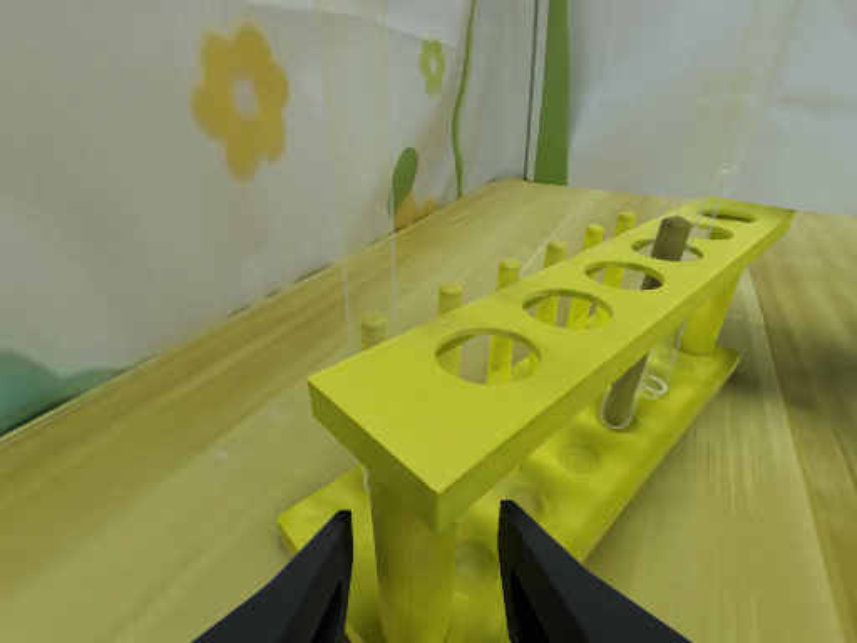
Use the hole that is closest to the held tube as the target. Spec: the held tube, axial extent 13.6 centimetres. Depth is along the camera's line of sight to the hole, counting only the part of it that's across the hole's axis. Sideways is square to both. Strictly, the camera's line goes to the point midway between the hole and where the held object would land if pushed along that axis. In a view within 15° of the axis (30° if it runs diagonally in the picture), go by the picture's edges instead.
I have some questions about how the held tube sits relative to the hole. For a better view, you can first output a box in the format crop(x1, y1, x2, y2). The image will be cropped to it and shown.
crop(600, 50, 830, 280)
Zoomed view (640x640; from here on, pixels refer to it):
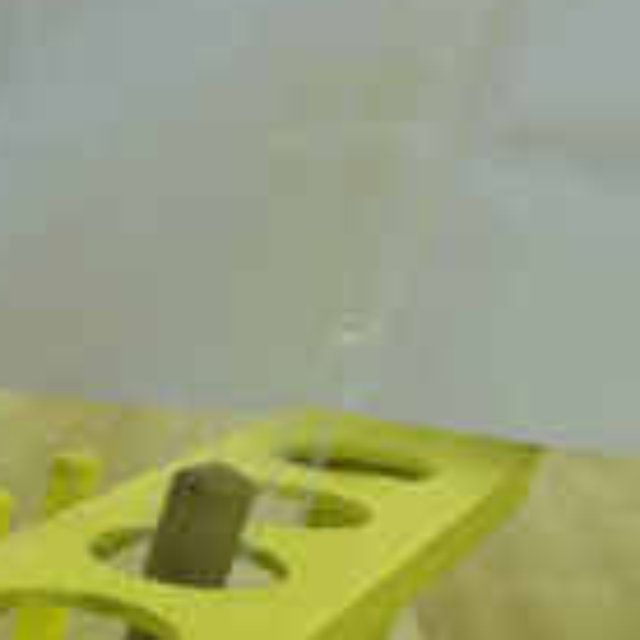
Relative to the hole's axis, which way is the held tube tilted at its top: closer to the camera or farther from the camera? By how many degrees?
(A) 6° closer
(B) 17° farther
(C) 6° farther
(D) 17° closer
C
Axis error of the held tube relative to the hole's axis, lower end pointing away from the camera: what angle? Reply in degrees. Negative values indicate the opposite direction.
-6
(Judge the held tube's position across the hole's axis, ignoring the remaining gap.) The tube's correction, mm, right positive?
6 mm
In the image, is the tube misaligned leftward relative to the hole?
Yes
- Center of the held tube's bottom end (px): (336, 355)
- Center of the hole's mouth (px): (350, 459)
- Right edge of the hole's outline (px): (438, 471)
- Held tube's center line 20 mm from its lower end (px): (382, 211)
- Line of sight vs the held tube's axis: 87°
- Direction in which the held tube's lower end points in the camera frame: [-0.07, 0.91, 0.41]
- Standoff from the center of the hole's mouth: 15 mm
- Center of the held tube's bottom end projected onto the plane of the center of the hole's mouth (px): (304, 454)
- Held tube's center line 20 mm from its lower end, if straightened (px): (381, 212)
